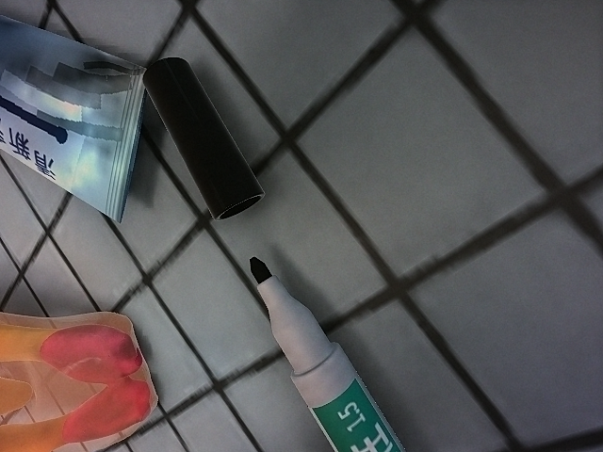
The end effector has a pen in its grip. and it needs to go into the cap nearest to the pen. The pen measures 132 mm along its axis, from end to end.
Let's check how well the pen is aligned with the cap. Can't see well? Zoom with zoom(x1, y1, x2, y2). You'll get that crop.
zoom(160, 200, 340, 380)
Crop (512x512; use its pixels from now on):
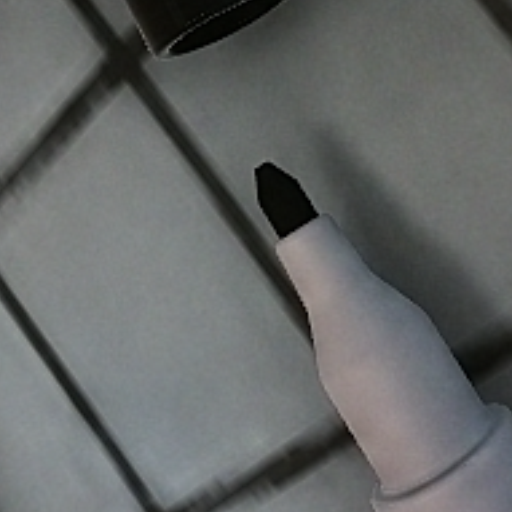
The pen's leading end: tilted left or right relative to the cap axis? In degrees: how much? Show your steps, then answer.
Leading end at (261, 165)
30 mm back along its center line: (430, 438)
If it were straight, that would be at (415, 442)
The difference has a component of 15.6 px right
At about 10.88 px/mm, that's 15.6 / 10.88 = 1.4 mm
Its back end leans asin(1.4 / 30) = 3° that way, so its leading end points left
Answer: 3 degrees left
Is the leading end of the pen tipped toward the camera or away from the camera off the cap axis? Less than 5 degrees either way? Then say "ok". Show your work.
If it were straight, the pen would be seen about 89° from end-on
It's seen about 86° from end-on
Its back end leans 89 - 86 = 3° toward the camera, so its leading end points away from the camera
Answer: ok
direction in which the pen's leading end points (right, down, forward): [-0.53, -0.84, 0.08]
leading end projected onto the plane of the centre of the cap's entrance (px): (195, 45)
